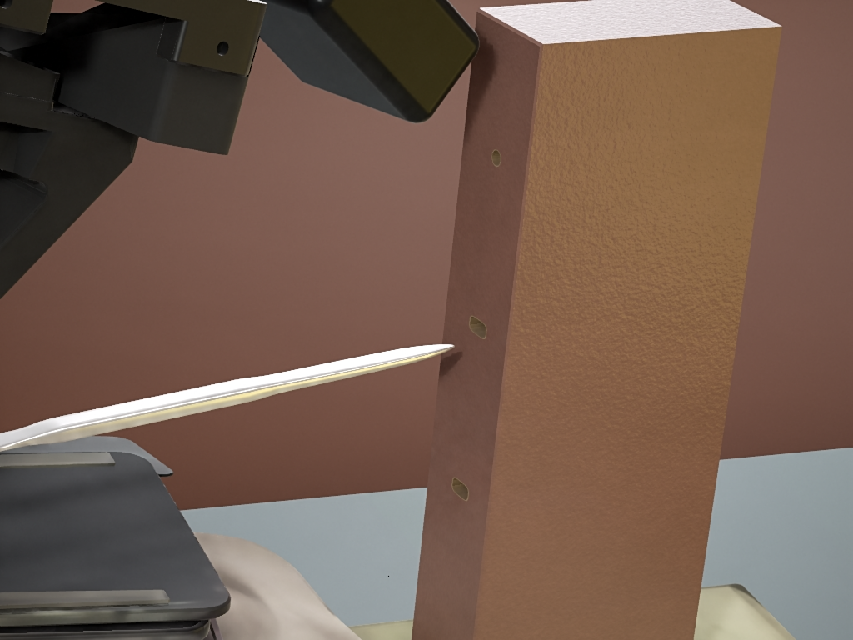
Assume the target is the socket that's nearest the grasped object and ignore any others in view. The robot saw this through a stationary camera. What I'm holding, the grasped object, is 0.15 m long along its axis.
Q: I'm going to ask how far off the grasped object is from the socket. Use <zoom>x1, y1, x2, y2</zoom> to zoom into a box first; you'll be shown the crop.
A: <zoom>310, 230, 520, 440</zoom>
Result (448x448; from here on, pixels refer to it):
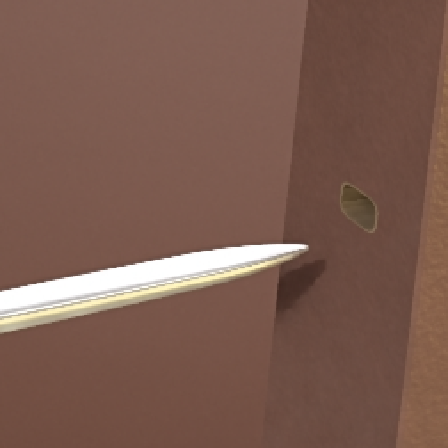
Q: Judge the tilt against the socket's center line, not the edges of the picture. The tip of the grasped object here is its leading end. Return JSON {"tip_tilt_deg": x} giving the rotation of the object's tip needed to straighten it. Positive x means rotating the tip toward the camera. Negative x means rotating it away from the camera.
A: {"tip_tilt_deg": 7}
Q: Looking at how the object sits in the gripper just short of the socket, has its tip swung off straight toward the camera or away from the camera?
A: Its tip has swung 7° away from the camera.
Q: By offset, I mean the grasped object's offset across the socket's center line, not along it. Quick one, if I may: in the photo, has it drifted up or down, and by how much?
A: Down, 3.2 mm
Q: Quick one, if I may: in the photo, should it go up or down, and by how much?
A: Up, 3.2 mm
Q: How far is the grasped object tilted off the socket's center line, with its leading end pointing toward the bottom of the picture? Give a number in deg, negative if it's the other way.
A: -4
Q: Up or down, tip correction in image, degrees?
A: Down 4°
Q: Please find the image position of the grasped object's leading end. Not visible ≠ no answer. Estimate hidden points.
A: [306, 246]
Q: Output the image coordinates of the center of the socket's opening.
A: [358, 207]
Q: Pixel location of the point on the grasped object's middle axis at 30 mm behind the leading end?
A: [60, 299]
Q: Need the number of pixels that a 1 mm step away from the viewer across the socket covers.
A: 5.1
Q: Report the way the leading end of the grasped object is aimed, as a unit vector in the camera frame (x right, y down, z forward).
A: [0.79, -0.16, 0.59]
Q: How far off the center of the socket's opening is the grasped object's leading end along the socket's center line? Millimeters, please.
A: 6.4 mm
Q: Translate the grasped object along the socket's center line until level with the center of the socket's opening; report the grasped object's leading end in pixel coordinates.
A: [362, 239]
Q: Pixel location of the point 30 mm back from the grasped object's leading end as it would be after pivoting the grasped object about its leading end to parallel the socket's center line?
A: [38, 282]
